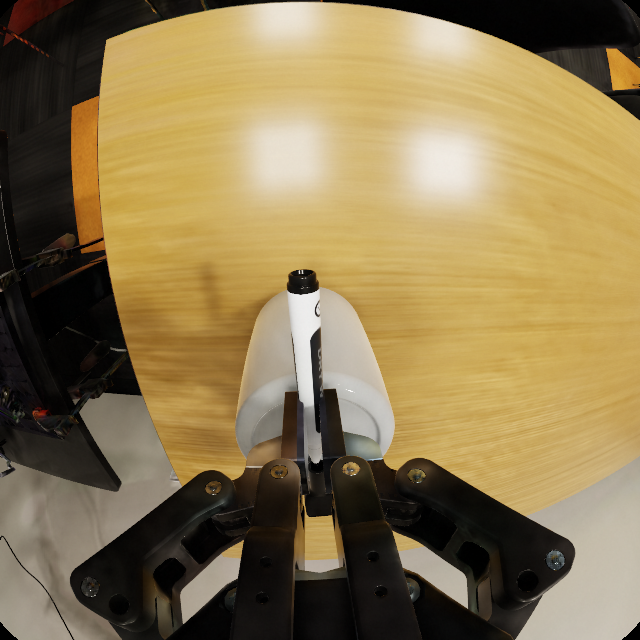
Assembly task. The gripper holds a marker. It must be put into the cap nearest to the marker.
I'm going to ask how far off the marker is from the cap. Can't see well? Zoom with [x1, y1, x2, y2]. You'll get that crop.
[270, 390, 370, 490]
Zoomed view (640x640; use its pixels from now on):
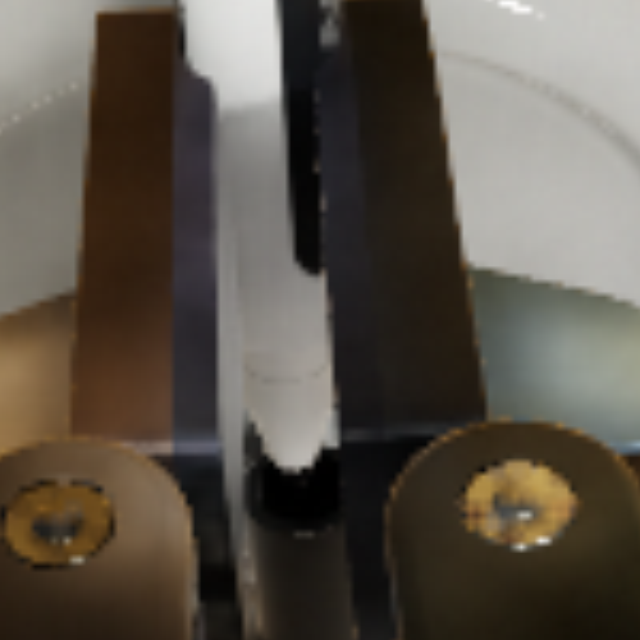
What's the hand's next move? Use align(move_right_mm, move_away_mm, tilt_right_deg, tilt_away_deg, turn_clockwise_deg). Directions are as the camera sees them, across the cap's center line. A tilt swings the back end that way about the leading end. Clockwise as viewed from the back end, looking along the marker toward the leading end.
align(0.4, 1.9, -1, 2, 0)
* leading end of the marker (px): (296, 482)
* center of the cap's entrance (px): (302, 486)
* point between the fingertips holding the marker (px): (269, 121)
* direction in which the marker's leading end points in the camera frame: [0.04, 0.90, 0.44]
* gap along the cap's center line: 2.8 mm
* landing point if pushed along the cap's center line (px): (298, 505)
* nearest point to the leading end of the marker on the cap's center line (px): (300, 463)
